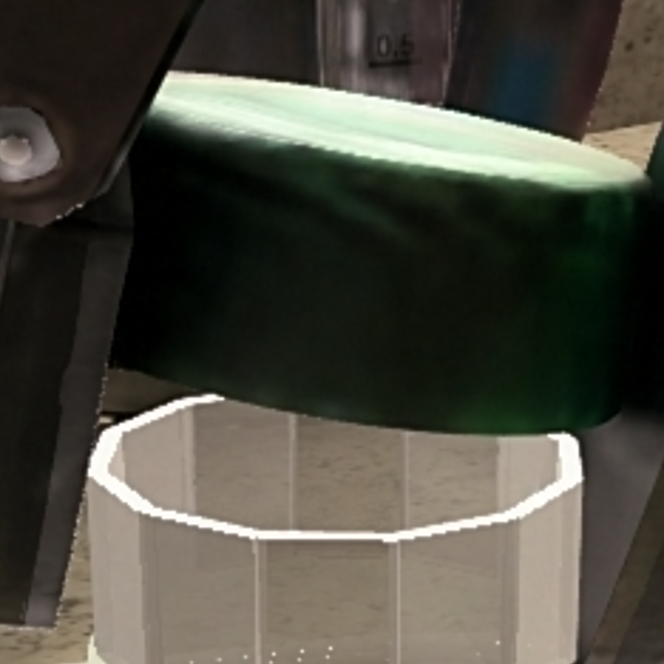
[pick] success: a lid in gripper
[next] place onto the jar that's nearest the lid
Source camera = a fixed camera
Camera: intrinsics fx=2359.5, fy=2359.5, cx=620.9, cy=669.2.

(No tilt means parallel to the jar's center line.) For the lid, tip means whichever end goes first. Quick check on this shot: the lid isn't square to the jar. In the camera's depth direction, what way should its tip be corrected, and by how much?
Away from the camera, 4.0°
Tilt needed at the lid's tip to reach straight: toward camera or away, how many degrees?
Away, 4.0°
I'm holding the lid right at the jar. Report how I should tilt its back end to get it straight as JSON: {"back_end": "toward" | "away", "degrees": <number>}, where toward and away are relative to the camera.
{"back_end": "toward", "degrees": 4.0}
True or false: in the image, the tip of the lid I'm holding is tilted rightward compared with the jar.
False
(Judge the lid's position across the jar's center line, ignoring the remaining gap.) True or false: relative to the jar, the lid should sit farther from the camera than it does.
False
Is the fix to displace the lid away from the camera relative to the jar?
No
